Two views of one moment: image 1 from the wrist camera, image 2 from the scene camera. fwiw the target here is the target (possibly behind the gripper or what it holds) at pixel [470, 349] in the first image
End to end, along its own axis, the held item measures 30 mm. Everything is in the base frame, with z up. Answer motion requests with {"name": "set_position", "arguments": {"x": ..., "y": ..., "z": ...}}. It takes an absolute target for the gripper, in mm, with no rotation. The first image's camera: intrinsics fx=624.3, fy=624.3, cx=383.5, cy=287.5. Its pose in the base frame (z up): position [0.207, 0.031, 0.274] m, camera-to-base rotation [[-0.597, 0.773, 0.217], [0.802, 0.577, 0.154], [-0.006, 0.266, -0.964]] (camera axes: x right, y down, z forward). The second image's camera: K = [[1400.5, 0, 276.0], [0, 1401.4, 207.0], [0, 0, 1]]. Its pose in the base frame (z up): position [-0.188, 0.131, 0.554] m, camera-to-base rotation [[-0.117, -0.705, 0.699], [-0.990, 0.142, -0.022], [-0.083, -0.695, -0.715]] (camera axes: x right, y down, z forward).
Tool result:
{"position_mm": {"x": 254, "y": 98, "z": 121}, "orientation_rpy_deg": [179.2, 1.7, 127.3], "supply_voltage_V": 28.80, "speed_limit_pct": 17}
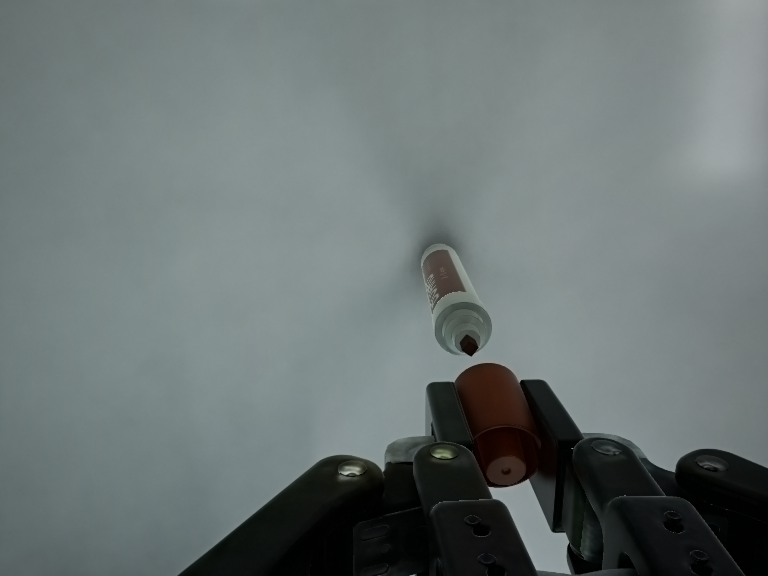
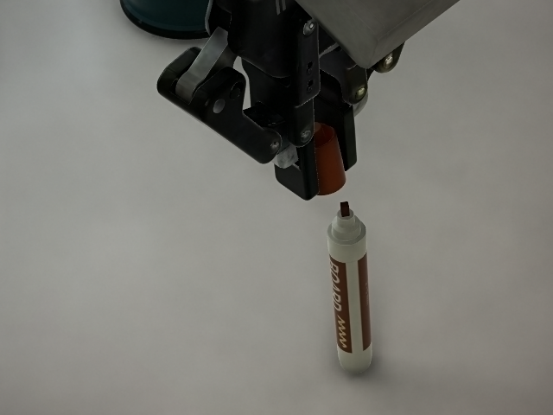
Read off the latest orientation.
[179.2, 1.7, 127.3]
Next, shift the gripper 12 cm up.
{"name": "set_position", "arguments": {"x": 254, "y": 98, "z": 241}}
